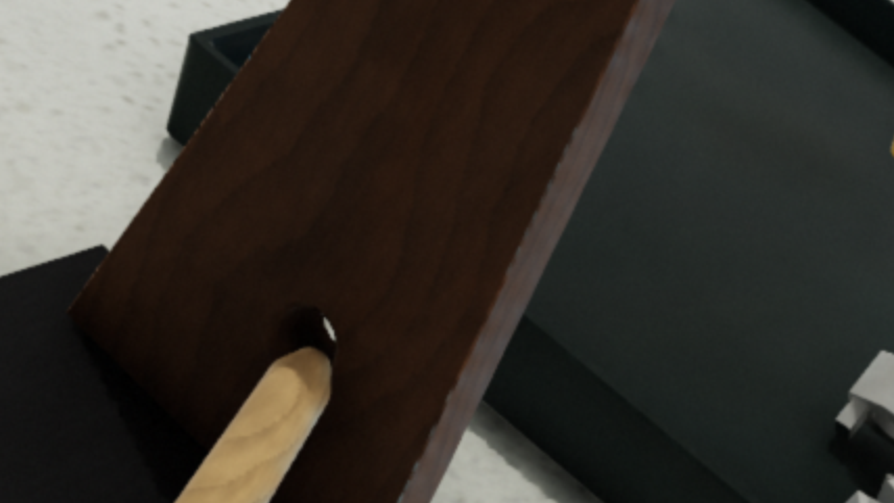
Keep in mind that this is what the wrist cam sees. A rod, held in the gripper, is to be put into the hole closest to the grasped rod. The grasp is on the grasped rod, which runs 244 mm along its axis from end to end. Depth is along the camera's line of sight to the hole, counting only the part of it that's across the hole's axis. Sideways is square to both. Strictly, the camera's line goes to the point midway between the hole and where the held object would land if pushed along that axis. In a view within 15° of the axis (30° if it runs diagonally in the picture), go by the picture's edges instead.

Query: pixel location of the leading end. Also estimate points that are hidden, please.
(310, 366)
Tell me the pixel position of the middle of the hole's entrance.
(304, 341)
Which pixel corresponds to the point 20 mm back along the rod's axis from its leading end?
(264, 438)
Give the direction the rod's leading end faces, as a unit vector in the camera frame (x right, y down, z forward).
[0.19, -0.40, 0.89]
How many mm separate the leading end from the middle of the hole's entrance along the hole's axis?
3.9 mm
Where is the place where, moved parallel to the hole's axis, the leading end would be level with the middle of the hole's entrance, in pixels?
(328, 357)
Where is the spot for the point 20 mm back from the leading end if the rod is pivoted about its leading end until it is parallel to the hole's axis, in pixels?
(210, 415)
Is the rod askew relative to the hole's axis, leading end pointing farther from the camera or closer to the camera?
farther
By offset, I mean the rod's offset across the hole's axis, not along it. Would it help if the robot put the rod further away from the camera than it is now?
Yes
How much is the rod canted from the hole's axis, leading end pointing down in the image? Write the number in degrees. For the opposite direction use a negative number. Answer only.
-14
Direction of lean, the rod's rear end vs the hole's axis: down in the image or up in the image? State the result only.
down
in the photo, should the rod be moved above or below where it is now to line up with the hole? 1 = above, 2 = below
1
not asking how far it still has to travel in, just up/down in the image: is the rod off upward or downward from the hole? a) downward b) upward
a
